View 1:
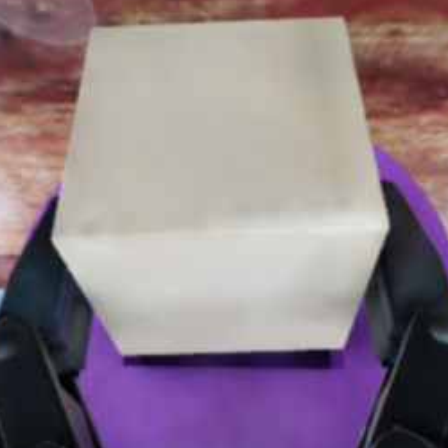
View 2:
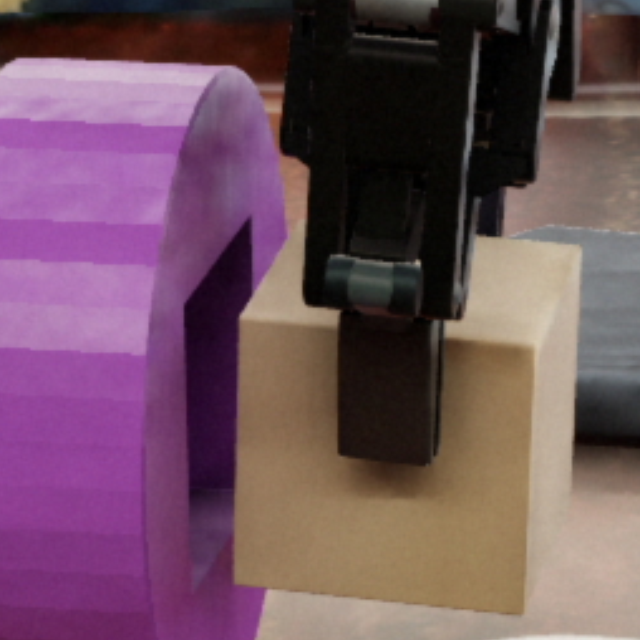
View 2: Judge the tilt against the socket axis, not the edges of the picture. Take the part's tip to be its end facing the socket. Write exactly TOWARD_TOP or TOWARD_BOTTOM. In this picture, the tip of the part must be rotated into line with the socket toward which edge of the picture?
TOWARD_BOTTOM

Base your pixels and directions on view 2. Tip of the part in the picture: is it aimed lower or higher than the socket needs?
higher

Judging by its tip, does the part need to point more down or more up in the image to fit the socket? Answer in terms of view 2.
down

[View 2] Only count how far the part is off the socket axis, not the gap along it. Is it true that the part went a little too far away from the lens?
Yes

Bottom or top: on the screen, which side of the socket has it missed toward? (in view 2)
top

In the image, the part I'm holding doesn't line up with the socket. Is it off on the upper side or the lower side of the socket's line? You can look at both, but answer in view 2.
upper
